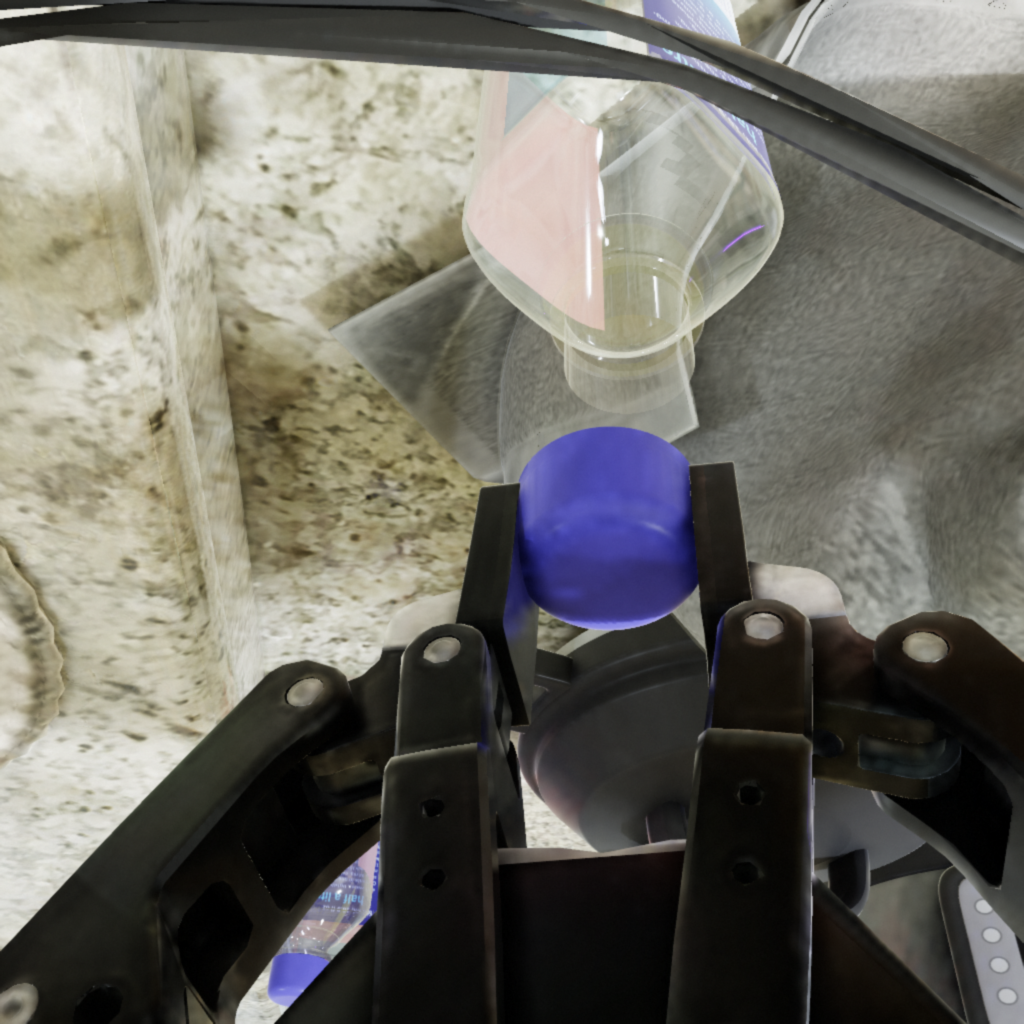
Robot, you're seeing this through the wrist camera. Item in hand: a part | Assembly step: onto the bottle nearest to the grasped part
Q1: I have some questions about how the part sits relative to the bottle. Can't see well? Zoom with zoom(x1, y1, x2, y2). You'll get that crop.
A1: zoom(430, 310, 830, 710)
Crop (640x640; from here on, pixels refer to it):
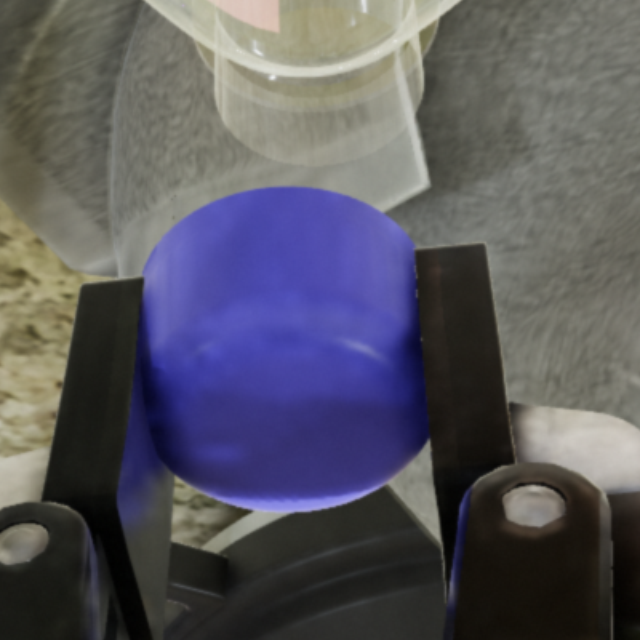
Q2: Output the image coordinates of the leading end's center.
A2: (282, 296)
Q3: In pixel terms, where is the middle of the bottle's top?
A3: (318, 90)
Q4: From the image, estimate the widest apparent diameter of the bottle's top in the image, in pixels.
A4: 211
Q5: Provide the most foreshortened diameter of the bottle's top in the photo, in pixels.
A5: 158
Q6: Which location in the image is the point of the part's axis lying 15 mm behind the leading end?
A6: (287, 395)
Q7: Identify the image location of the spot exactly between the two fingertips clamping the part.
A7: (290, 331)
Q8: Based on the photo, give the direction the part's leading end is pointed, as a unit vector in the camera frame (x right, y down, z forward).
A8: [0.03, -0.69, 0.72]
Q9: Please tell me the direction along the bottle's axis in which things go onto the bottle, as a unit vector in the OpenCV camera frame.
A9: [0.04, -0.76, 0.65]
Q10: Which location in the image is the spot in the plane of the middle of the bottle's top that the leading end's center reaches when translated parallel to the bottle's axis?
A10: (277, 91)
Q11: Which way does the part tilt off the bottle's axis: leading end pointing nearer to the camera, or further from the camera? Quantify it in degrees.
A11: 5° further
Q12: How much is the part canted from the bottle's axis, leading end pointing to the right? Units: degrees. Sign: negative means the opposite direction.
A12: -1
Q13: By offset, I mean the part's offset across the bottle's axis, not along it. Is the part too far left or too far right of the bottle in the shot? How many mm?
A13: Left, 5.0 mm
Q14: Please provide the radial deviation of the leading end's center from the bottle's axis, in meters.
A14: 0.0050
